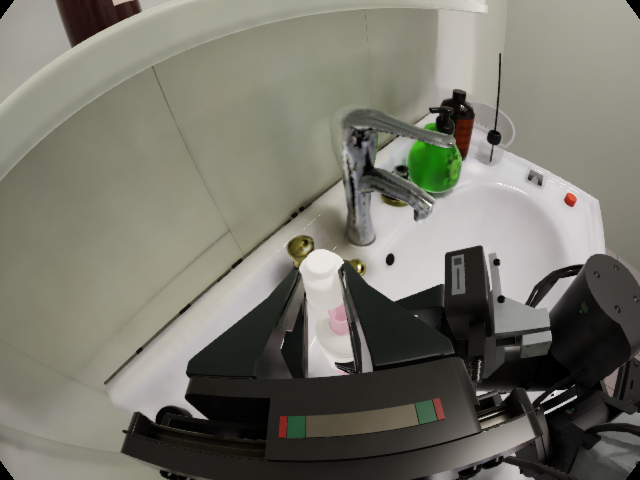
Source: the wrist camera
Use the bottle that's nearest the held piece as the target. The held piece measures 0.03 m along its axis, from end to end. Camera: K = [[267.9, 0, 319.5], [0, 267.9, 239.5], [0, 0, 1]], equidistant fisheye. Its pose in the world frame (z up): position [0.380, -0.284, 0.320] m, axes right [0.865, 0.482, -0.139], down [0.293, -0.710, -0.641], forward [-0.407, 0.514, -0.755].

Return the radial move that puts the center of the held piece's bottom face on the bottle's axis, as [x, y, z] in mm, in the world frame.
[6.1, 2.5, 0.0]
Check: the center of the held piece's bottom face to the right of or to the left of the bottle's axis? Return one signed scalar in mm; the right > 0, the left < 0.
-6.3
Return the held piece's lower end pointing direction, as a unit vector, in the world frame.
[-0.02, 0.01, -1.00]
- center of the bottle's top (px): (341, 310)
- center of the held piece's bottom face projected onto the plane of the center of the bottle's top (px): (331, 310)
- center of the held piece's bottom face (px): (326, 290)
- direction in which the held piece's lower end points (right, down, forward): [0.13, 0.63, 0.77]
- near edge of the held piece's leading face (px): (330, 309)
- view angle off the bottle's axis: 25°
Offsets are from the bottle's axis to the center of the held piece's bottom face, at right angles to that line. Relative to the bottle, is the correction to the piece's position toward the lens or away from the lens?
Toward the lens
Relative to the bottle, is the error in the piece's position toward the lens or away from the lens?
Away from the lens
